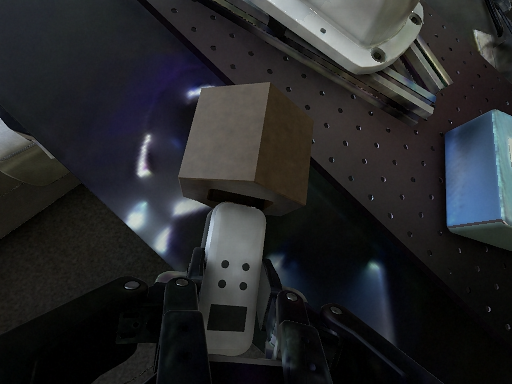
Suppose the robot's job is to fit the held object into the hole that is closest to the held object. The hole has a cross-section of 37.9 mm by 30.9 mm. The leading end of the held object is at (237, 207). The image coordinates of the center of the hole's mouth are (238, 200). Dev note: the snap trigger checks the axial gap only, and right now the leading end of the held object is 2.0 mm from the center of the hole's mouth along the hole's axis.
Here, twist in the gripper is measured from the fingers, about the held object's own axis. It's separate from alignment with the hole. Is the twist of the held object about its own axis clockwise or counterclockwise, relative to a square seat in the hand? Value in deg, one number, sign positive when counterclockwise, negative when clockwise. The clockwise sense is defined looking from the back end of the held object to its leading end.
-10
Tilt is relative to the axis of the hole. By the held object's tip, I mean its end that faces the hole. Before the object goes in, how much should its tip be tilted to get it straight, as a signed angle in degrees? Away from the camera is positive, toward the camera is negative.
-2°
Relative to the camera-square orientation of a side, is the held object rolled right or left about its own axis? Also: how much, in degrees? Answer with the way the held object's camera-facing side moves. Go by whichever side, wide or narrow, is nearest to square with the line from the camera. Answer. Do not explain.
right, 16°
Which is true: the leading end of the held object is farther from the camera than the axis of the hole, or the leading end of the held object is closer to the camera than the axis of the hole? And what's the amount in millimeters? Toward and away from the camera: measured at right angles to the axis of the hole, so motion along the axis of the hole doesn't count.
Can't tell exactly from this view: somewhere between 5.0 mm farther and 16.0 mm farther. A closer look or another angle would help.
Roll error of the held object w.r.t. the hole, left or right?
right
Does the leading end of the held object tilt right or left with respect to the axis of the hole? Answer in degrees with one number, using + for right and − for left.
-1
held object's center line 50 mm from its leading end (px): (224, 290)
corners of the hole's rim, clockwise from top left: (208, 187), (276, 201), (261, 211), (206, 199)
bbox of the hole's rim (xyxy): [206, 187, 276, 211]
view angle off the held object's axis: 76°
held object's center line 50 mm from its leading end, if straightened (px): (223, 289)
